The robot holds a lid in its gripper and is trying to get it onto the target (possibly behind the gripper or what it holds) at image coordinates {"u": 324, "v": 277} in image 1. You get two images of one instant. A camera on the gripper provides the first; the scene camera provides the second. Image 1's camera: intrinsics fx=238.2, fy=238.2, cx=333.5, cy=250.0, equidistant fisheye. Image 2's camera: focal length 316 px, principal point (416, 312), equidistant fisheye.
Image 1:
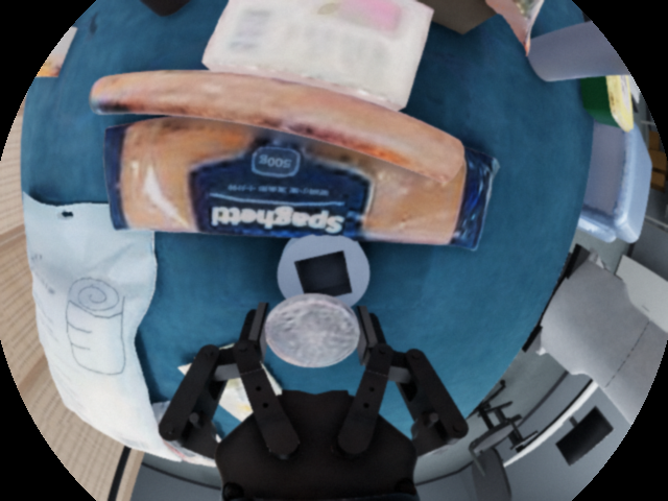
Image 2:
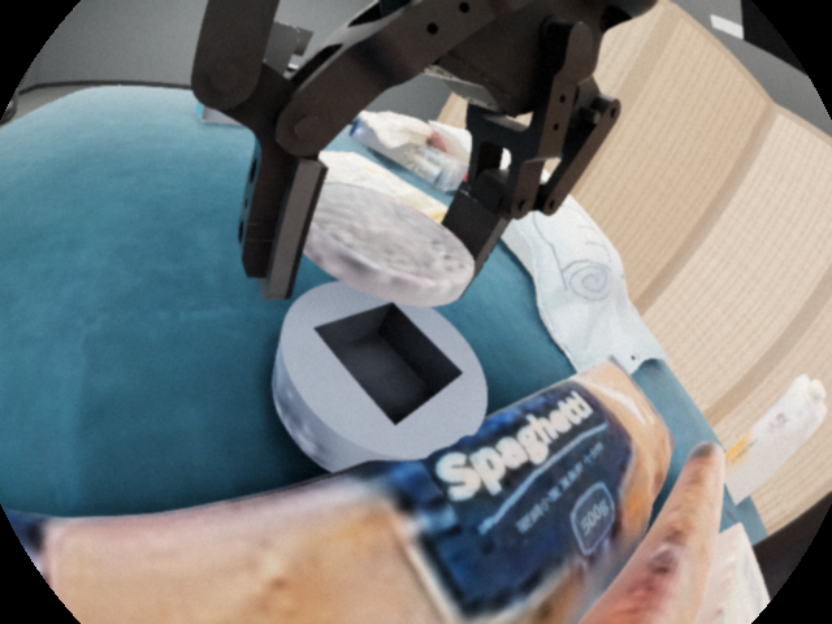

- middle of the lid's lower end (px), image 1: (312, 331)
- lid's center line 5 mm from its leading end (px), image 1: (312, 336)
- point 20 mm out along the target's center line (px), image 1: (326, 294)
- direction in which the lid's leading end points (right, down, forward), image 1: [-0.08, -0.39, 0.92]
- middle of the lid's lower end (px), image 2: (380, 241)
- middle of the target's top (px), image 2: (394, 353)
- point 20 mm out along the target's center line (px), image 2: (429, 297)
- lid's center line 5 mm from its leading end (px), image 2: (387, 228)
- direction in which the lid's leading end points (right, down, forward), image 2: [-0.44, 0.72, 0.53]
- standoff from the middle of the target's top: 12.9 mm
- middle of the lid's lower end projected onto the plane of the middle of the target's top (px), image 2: (366, 273)
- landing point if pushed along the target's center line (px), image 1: (311, 319)
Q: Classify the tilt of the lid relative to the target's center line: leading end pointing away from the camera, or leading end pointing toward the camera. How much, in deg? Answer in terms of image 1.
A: toward, 1.2°
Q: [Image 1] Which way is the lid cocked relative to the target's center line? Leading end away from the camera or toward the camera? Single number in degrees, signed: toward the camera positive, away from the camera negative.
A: 1.2
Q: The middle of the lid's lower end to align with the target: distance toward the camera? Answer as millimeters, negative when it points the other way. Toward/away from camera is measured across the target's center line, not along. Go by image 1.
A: 32.6
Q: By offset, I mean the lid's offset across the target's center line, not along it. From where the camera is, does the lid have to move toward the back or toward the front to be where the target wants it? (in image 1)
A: front
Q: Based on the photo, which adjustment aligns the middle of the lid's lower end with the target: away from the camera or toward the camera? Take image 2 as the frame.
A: toward
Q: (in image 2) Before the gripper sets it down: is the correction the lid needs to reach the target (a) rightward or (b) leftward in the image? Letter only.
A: a
